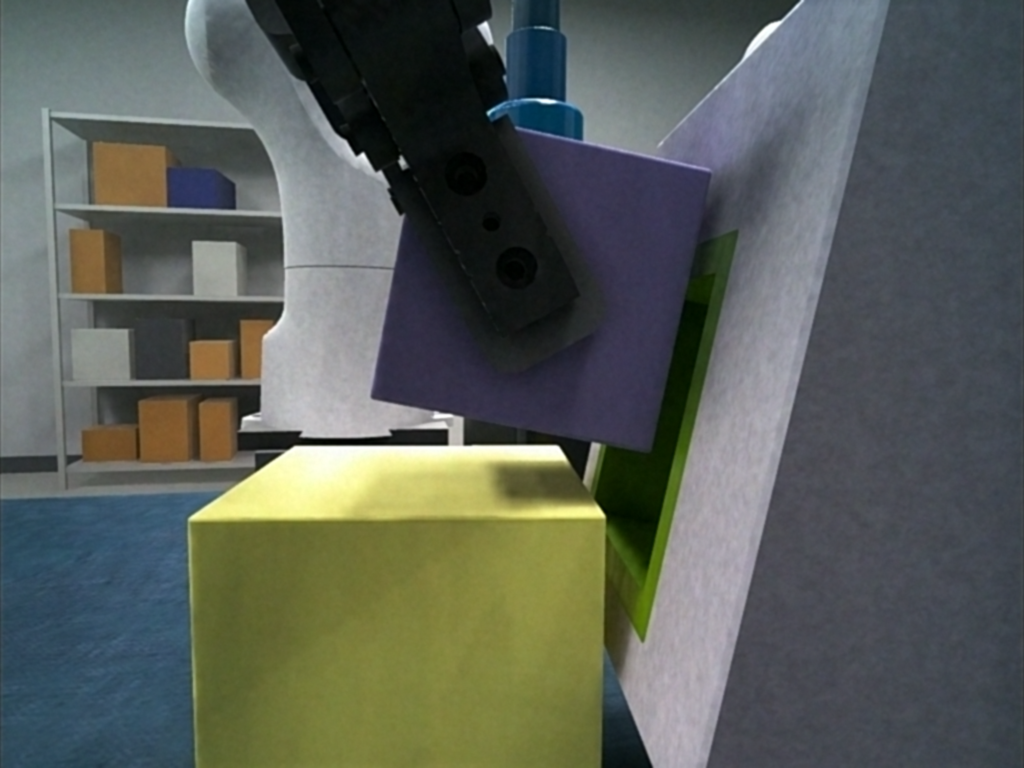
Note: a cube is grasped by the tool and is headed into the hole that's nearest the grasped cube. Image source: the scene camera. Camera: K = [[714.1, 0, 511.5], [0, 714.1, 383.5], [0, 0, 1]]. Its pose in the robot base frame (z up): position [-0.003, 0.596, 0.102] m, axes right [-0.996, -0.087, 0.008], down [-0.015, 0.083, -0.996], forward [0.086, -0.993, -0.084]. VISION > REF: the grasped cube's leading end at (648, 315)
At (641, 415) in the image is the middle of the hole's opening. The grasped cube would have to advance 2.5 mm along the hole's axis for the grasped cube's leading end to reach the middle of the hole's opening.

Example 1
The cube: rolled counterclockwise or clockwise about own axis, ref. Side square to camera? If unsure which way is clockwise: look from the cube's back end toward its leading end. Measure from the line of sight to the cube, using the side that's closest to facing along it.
Counterclockwise

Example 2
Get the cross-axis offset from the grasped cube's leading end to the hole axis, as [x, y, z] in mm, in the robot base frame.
[3.7, 3.2, -20.0]

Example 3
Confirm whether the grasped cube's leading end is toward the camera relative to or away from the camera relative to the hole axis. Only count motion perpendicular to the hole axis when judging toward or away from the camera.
Away

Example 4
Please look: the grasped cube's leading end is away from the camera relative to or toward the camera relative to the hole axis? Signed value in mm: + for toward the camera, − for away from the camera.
-2.6

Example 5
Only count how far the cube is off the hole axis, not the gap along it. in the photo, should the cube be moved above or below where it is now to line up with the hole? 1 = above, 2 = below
2

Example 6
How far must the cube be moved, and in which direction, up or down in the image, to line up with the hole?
20.4 mm down

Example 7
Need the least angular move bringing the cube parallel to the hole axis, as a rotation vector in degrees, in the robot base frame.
[0, -1, 0]

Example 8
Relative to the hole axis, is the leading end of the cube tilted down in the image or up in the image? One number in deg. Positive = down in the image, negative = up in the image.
-1

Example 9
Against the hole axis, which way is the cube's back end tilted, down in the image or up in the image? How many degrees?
Down, 1°

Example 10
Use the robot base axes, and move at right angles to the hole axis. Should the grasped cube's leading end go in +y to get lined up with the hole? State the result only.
Yes

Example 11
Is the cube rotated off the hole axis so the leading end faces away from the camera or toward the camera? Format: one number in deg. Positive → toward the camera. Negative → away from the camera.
0

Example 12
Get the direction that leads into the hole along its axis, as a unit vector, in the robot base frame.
[-0.97, -0.13, -0.20]
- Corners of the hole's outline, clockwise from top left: (640, 290), (716, 272), (643, 592), (591, 510)
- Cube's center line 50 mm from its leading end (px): (410, 266)
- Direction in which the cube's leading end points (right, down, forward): [0.98, 0.19, 0.06]
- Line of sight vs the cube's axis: 77°
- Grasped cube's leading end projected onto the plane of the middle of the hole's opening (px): (660, 318)
